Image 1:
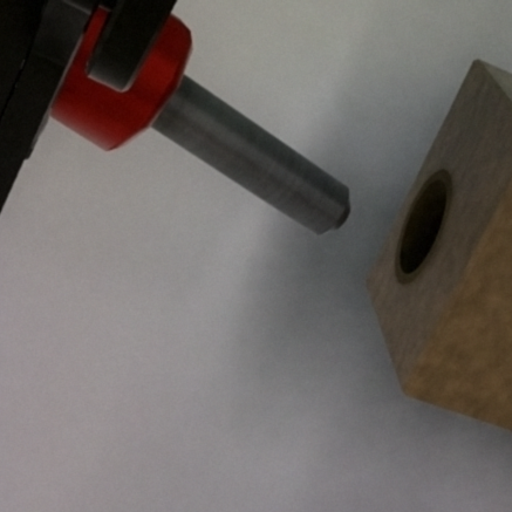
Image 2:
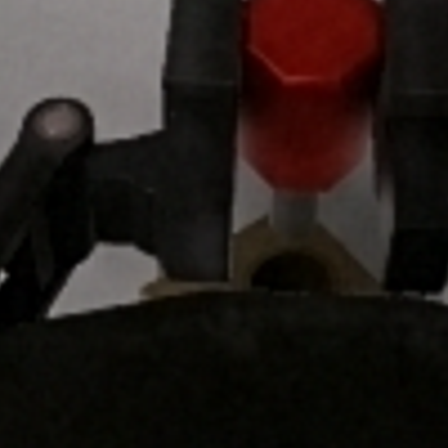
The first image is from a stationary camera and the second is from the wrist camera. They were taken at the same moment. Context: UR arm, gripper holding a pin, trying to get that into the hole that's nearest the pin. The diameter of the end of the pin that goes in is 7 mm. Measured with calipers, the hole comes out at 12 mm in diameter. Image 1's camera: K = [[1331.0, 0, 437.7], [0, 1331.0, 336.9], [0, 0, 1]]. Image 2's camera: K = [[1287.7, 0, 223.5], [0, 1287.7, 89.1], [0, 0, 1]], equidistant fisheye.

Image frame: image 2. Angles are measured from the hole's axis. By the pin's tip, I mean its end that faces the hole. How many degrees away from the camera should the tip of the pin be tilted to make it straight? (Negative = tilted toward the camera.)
-15°
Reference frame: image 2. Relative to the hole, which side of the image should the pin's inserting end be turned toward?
Right
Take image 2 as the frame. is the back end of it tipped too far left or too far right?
right
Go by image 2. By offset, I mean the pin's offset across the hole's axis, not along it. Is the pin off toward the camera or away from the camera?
away from the camera
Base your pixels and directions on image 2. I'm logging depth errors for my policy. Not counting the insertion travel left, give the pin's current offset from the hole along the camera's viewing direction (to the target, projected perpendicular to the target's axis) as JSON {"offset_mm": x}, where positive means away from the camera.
{"offset_mm": 4.7}
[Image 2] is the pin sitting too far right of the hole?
yes
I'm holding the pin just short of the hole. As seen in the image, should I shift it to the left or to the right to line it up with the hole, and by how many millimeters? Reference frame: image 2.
To the left, 0.7 mm
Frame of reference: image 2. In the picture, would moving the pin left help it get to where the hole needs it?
Yes
